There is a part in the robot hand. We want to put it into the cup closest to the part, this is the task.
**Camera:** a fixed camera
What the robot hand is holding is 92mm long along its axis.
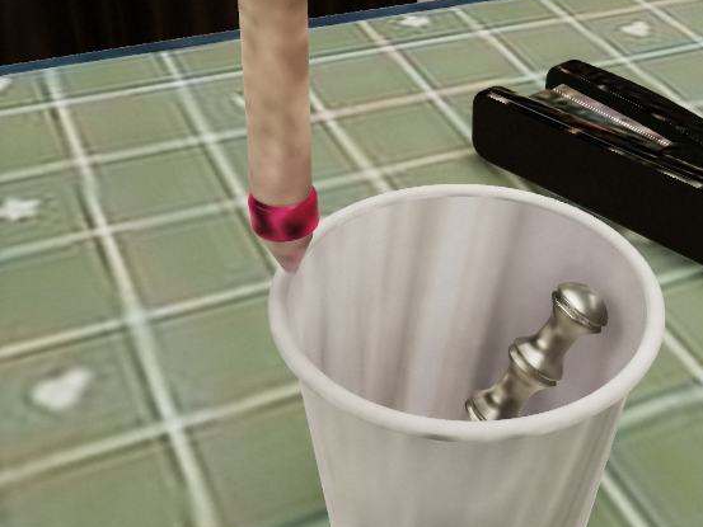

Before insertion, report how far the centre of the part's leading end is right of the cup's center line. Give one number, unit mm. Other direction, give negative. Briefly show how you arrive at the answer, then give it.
Lower end at (291, 276), cup at (468, 286)
Gap along the axis ≈ 0.8 mm
Pushed straight in, it lands at (291, 279)
Its miss has a component of 176.6 px left
Scale that way ≈ 5.39 px/mm
Offset = 176.6 / 5.39 = 32.8 mm
Answer: -32.8

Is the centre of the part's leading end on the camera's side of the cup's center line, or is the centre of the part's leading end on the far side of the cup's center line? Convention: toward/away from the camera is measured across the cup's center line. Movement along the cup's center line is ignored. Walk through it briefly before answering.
Lower end at (291, 276), cup at (468, 286)
Gap along the axis ≈ 0.8 mm
Pushed straight in, it lands at (291, 279)
Its miss has a component of 11.2 px away from the camera
Scale that way ≈ 3.31 px/mm
Offset = 11.2 / 3.31 = 3.4 mm
Answer: far side

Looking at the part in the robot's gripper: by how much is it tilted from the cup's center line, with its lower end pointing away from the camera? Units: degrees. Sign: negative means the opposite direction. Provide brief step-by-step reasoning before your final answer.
If it were straight, the part would be seen about 53° from end-on
It's seen about 53° from end-on
Its rear end leans 53 - 53 = 0°
Answer: 0

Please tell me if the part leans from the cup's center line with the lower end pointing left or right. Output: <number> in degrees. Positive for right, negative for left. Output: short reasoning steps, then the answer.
Lower end at (291, 276)
50 mm back along its center line: (276, 25)
If it were straight, that would be at (271, 25)
The difference has a component of 4.6 px right
At about 6.43 px/mm, that's 4.6 / 6.43 = 0.7 mm
Its rear end leans asin(0.7 / 50) = 1° that way, so its lower end points left
Answer: -1
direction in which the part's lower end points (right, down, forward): [-0.06, 0.83, 0.56]
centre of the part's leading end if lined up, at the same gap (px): (468, 283)
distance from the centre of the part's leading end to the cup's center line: 32.9 mm
